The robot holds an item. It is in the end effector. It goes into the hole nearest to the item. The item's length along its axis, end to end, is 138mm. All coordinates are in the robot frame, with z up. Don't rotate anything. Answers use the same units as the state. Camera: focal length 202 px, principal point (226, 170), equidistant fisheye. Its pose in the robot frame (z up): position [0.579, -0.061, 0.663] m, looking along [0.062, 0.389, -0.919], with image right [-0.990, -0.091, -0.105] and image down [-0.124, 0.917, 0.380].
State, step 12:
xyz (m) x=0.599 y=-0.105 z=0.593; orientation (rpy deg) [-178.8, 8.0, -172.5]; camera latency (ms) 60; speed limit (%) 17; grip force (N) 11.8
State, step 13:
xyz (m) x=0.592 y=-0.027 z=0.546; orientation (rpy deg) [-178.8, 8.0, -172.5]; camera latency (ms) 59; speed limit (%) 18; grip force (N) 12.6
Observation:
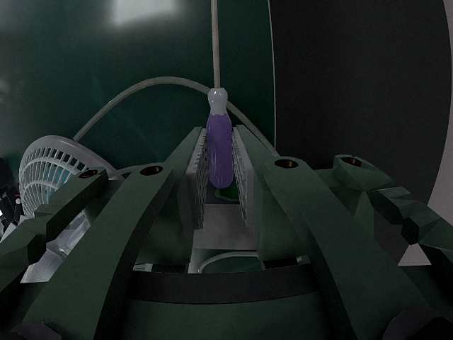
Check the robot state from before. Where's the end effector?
x=0.592 y=-0.027 z=0.546
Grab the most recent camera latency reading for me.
59 ms
